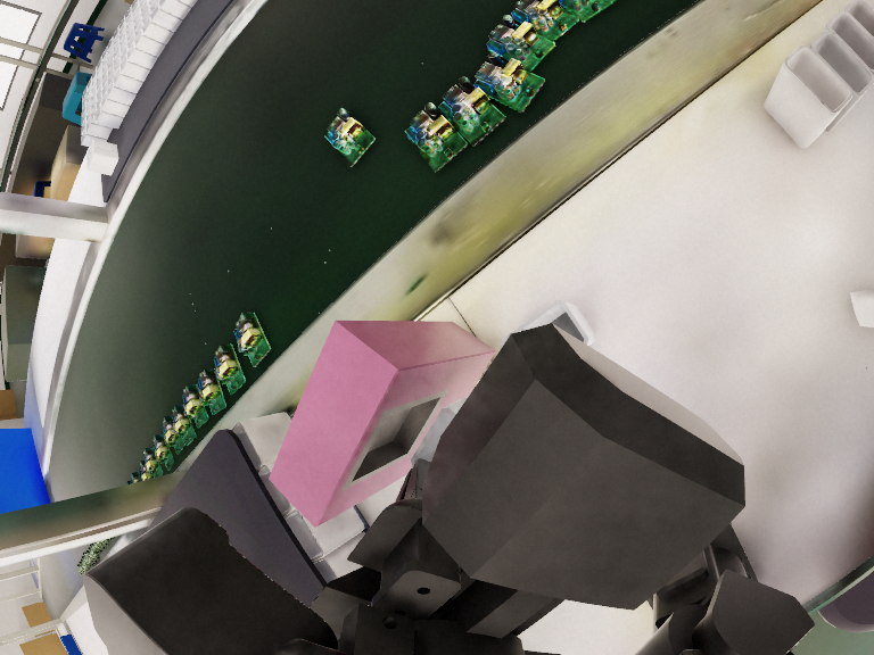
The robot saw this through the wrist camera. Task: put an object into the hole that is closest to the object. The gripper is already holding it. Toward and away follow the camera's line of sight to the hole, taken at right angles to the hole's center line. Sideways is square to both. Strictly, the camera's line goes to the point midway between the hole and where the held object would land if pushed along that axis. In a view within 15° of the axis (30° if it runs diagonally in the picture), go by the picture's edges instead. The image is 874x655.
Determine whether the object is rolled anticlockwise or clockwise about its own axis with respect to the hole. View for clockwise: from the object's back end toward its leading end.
anticlockwise
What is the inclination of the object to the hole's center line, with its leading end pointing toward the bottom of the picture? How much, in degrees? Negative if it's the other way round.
-5
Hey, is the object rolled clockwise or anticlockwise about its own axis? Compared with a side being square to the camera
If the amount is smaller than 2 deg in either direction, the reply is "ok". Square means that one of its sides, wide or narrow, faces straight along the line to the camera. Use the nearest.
anticlockwise
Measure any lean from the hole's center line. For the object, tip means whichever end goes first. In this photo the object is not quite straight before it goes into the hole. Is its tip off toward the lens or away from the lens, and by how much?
Away from the lens, 2°
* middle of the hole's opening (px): [398, 437]
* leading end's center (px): [456, 418]
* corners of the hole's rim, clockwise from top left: [387, 416], [441, 396], [407, 453], [351, 482]
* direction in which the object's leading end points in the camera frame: [-0.71, -0.58, 0.41]
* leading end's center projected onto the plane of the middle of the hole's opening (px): [431, 400]
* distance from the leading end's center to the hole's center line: 23 mm
